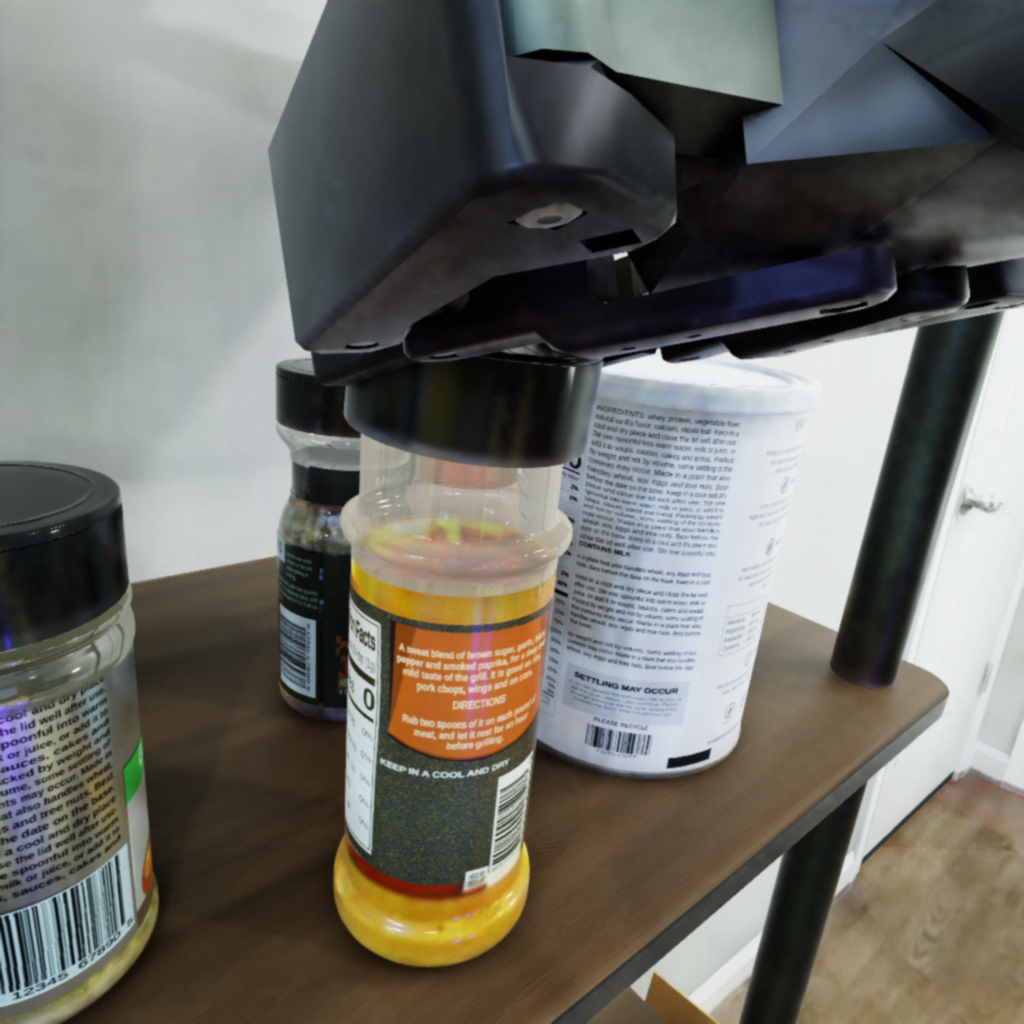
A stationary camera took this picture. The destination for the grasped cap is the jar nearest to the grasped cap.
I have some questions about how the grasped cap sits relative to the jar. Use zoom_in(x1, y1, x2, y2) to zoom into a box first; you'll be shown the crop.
zoom_in(270, 290, 620, 640)
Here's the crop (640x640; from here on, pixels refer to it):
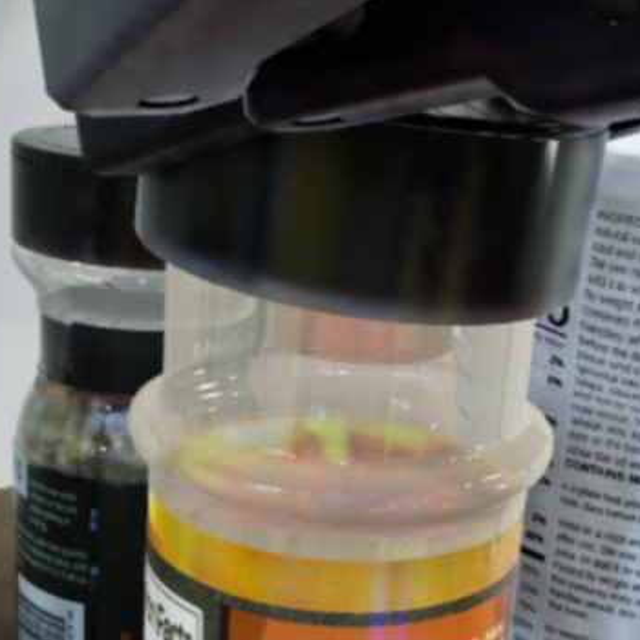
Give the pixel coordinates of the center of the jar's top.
(345, 397)
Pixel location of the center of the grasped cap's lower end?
(359, 250)
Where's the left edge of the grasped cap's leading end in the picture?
(137, 217)
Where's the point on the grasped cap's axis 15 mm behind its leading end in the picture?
(377, 131)
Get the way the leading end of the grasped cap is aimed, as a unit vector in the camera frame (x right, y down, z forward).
[-0.16, 0.92, 0.36]
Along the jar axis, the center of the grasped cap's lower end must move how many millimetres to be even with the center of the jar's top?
19.4 mm
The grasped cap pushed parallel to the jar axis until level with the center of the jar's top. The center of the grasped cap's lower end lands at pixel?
(349, 397)
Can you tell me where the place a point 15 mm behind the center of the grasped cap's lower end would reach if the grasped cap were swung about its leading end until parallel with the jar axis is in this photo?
(368, 129)
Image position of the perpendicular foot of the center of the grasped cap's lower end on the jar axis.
(356, 250)
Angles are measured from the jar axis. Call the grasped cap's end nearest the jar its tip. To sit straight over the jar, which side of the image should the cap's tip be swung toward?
Right
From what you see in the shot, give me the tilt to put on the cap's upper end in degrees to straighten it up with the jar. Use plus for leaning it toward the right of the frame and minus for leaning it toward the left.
-4°
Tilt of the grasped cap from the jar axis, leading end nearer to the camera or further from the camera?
further
